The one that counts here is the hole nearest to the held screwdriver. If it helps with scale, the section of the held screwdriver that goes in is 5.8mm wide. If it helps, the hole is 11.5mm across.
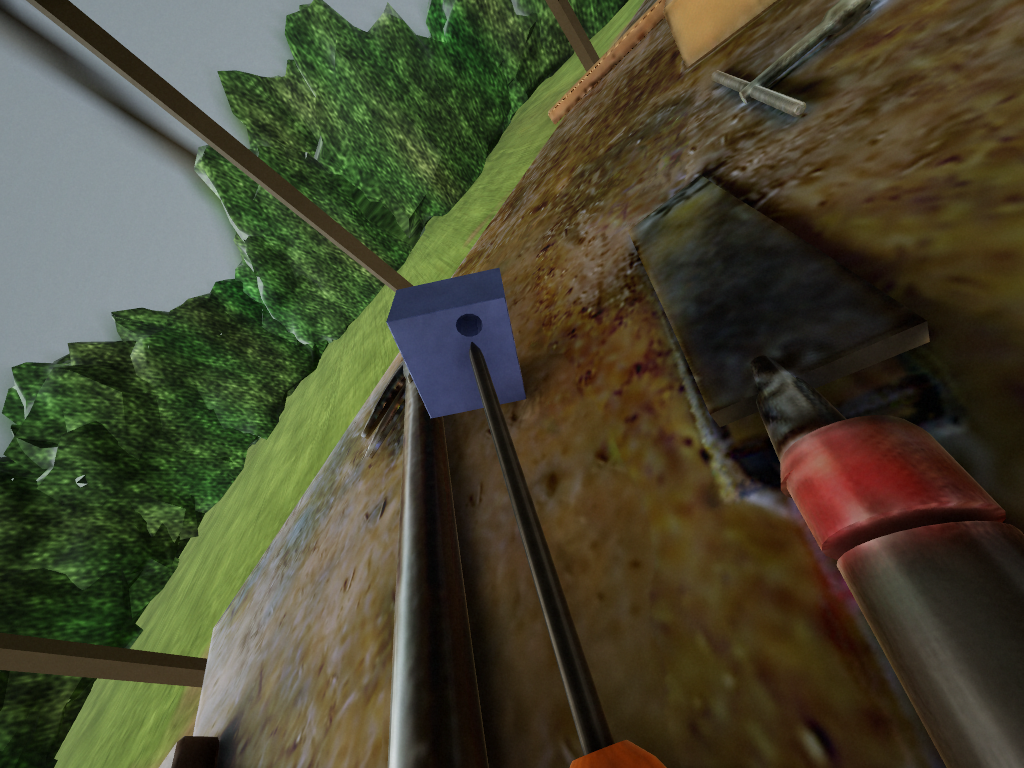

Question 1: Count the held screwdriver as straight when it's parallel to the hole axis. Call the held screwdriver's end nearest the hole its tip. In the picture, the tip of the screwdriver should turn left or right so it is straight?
right
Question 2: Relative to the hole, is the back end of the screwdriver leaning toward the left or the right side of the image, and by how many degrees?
Toward the right side, 8.8 degrees
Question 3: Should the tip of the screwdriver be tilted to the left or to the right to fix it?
The tip should be tilted to the right.
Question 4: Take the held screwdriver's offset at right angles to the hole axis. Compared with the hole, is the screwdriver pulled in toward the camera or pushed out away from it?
Pushed out
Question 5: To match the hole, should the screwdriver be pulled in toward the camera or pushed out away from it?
Pulled in
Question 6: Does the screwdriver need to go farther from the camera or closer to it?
Closer to the camera, by 3 mm.
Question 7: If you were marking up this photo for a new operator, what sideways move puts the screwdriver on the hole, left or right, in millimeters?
Left, 1 mm
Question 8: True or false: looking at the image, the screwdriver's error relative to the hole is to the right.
True
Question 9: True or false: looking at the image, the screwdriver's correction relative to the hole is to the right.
False
